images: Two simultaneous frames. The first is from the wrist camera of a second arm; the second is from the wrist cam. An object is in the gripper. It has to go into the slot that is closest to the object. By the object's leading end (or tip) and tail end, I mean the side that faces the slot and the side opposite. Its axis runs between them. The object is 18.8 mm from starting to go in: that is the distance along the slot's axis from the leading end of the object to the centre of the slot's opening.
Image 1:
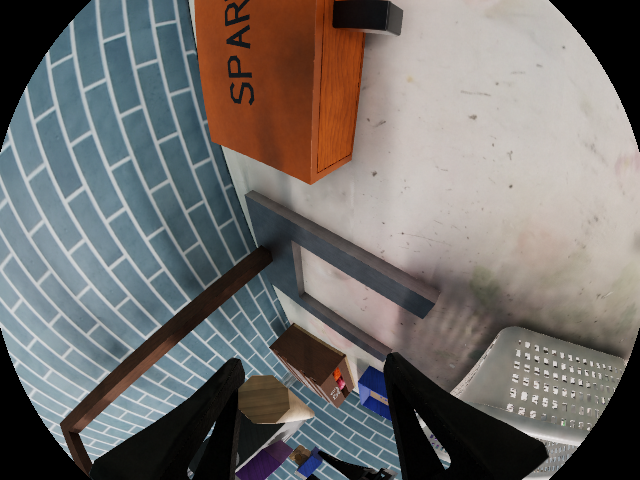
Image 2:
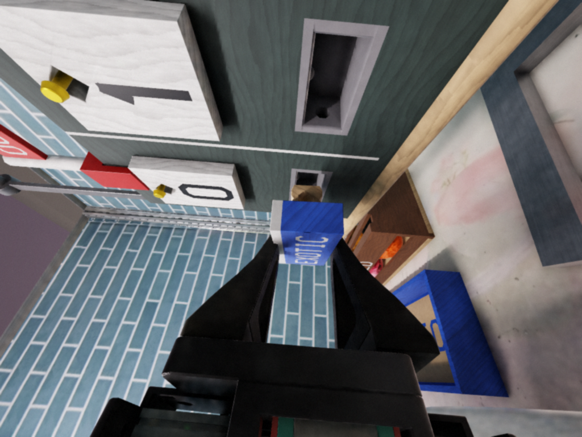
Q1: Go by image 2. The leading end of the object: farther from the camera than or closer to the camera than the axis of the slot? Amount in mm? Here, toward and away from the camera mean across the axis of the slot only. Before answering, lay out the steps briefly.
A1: Image 2: leading end at (305, 199), slot at (308, 188)
Image 1: leading end at (294, 450), slot at (286, 439)
Let g be the gap along the axis, d the offset away from image 2's camera, and s the offset to the right in image 2
s ≈ -1.5 mm
In image 2 it looks 7.4 mm out along the axis: 0.87 g + 0.5 d = 7.4
In image 1 it looks 18.3 mm out along the axis: 1.0 g + 0.03 d - 0.01 s = 18.3
Solving: g = 18.8 mm, d = -18.0 mm
Final answer: closer, 18.0 mm
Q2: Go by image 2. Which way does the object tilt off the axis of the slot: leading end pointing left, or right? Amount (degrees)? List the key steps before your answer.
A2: Leading end at (305, 199)
30 mm back along its center line: (303, 243)
If it were straight, that would be at (303, 243)
The difference has a component of 0.2 px right
At about 1.62 px/mm, that's 0.2 / 1.62 = 0.1 mm
Its tail end leans asin(0.1 / 30) = 0° that way
Final answer: 0 degrees
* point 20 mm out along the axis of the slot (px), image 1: (297, 447)
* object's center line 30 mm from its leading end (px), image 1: (311, 462)
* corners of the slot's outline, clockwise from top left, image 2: (296, 172), (326, 174), (316, 201), (293, 199)
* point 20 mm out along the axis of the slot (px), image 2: (307, 212)
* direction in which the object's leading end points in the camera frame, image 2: [0.06, -0.92, 0.38]
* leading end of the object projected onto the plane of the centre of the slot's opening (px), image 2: (306, 175)
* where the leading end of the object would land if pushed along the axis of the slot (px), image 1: (283, 442)
